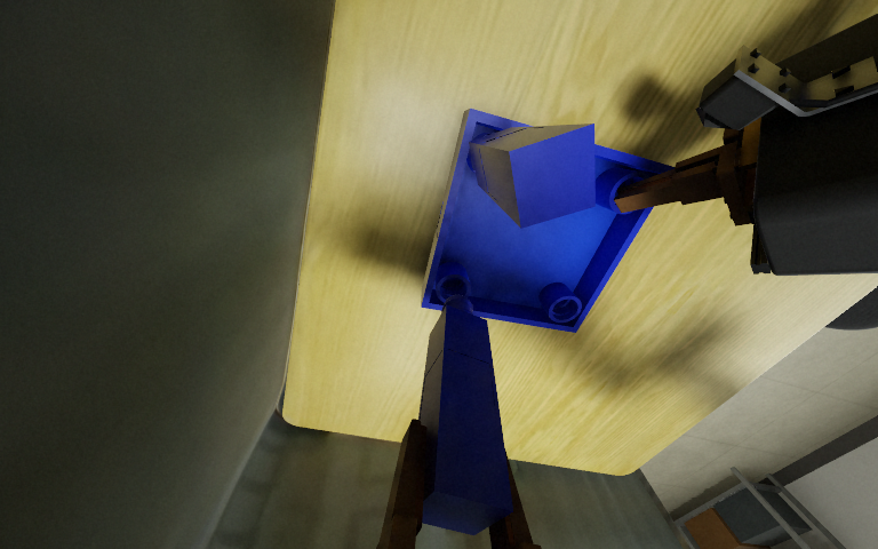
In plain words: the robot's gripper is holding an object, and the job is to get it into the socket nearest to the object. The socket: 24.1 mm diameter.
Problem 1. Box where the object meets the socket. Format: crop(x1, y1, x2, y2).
crop(400, 210, 610, 420)
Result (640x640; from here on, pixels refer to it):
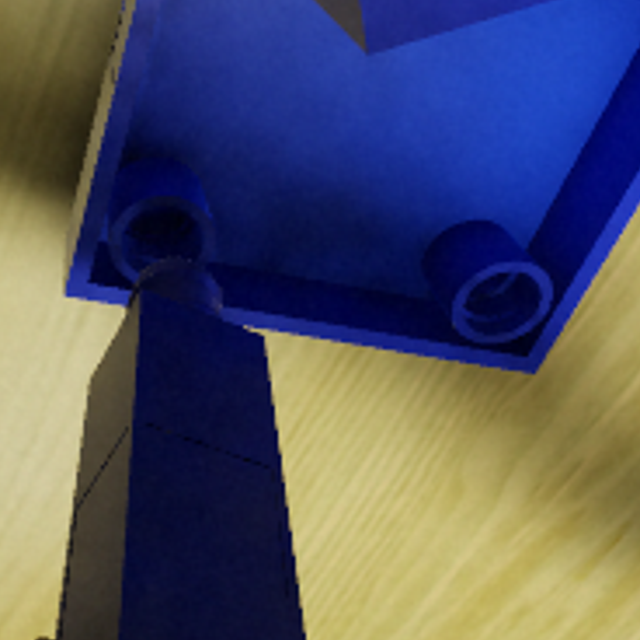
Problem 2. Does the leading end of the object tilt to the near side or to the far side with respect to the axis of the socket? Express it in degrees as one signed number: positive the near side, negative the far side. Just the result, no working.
1
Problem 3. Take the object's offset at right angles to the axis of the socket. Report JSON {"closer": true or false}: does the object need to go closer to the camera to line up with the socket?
{"closer": false}
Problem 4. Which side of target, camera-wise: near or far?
Near.
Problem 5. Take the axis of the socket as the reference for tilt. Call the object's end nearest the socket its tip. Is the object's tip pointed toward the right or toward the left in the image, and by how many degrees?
Toward the right, 7°
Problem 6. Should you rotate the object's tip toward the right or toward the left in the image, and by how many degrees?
Toward the left, 7°
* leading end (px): [175, 289]
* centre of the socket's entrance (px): [162, 243]
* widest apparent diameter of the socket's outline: 84 px
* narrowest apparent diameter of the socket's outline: 71 px
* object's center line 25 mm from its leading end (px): [174, 359]
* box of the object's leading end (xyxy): [134, 256, 215, 321]
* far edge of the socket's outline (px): [168, 277]
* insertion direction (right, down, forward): [-0.05, -0.48, 0.88]
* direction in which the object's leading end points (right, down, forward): [0.06, -0.52, 0.85]
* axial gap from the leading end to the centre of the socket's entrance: 34.8 mm
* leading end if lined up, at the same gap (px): [175, 315]
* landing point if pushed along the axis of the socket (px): [161, 219]
